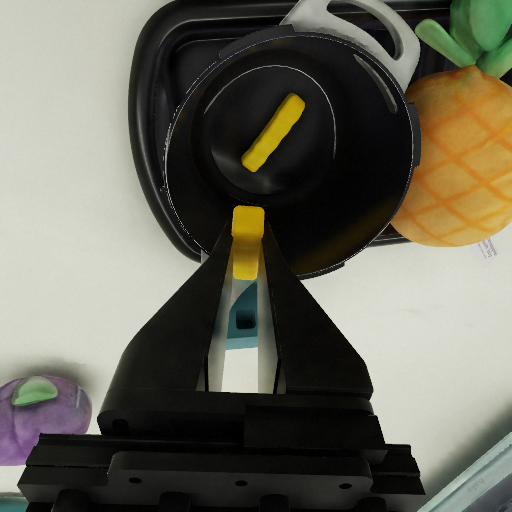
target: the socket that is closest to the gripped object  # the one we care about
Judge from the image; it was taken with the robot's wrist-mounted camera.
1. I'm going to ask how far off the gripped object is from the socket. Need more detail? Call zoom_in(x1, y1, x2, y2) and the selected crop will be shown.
zoom_in(160, 200, 300, 340)
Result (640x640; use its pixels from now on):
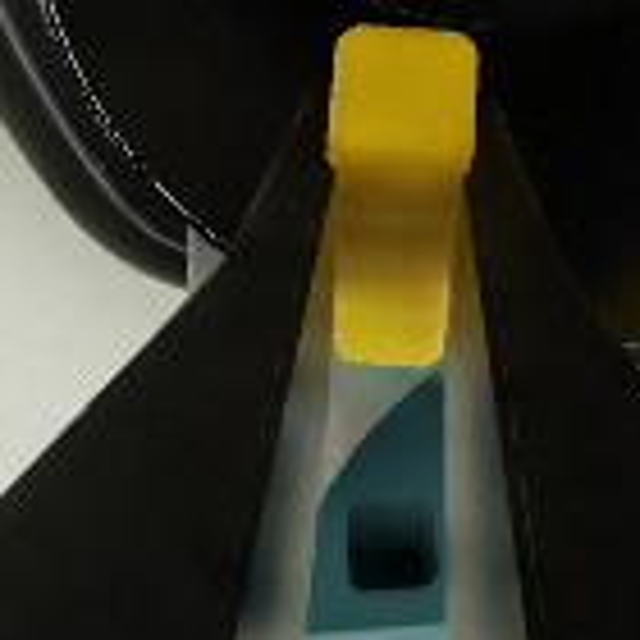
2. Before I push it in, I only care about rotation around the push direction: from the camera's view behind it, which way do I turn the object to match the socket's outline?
Counterclockwise
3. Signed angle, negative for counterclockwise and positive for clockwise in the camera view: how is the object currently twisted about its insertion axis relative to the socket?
8°
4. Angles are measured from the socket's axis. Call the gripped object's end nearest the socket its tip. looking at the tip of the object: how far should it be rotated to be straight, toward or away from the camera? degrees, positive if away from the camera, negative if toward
-3°
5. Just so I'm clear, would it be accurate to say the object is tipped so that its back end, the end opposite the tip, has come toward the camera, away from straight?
Yes
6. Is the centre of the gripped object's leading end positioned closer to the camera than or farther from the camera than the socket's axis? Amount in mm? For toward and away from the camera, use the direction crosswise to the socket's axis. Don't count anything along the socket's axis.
farther, 2 mm
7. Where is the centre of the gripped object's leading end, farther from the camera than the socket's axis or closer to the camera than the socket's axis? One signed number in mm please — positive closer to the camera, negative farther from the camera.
-2
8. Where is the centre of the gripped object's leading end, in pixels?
(389, 320)
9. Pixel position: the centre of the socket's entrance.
(391, 545)
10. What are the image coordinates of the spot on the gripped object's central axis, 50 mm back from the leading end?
(399, 101)
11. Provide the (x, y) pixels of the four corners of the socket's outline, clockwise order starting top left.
(343, 505), (431, 499), (439, 585), (350, 592)
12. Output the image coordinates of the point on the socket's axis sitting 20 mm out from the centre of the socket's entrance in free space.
(395, 506)
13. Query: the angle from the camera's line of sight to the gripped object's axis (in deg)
21°
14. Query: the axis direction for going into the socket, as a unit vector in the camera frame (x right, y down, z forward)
[-0.05, 0.44, 0.90]
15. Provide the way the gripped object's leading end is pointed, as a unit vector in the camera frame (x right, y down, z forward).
[-0.05, 0.40, 0.92]
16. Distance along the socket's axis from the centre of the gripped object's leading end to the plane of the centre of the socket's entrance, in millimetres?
Unclear from this far: about 77 to 103 mm. A closer look would help.
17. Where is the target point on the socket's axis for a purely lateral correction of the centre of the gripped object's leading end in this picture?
(412, 338)
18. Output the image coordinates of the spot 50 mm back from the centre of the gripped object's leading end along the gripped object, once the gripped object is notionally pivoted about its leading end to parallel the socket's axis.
(405, 76)
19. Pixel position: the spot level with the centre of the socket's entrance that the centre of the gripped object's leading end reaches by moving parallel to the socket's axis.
(375, 532)
